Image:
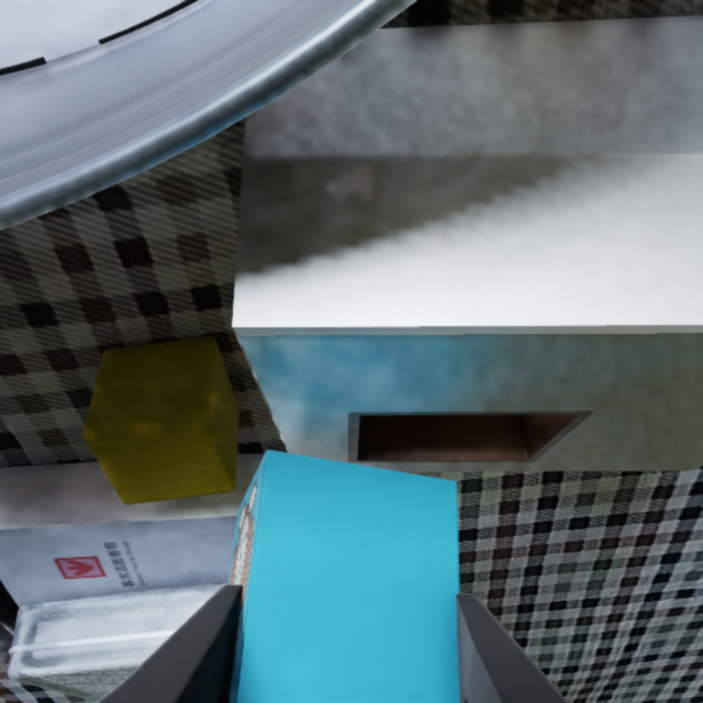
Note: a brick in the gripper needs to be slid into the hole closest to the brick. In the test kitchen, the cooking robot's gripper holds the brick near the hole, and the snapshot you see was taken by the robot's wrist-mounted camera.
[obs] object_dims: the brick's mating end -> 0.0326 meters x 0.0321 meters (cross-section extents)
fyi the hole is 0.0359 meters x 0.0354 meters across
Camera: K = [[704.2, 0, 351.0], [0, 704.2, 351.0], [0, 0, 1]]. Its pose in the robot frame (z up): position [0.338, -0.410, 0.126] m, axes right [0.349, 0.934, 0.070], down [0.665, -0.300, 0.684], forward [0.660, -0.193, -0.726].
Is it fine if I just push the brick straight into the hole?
No. Tilt the brick's rear end 3 deg to the right and 10 deg further from the camera, pivoting on its leading end. Turn it 15 deg anticlockwise, as seen from its rear end. Move the brick 21 mm to the right and 2 mm further from the camera. Then push it straight in.
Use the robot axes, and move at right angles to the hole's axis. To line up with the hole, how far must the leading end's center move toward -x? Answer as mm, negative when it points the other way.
-8
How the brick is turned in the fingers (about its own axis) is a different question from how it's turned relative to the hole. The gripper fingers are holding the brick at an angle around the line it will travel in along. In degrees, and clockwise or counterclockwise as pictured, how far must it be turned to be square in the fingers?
15 degrees, counterclockwise
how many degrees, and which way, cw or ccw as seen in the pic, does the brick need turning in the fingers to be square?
15° ccw
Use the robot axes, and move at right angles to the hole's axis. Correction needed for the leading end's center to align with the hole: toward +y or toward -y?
+y
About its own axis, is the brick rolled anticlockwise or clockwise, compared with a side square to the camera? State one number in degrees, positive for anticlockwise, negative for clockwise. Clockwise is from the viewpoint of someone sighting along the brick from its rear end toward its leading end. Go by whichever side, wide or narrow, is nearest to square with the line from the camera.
-13
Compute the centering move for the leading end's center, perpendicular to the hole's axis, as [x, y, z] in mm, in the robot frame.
[7.9, 19.6, 1.2]
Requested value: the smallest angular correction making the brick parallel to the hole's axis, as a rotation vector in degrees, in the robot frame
[0, 11, 2]
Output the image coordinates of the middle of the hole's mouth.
x=454, y=440
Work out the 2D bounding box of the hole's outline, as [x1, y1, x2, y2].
[356, 414, 579, 460]
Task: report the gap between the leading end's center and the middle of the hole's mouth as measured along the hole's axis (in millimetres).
10 mm
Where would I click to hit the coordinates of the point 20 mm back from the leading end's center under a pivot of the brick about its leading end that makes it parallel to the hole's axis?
x=338, y=614
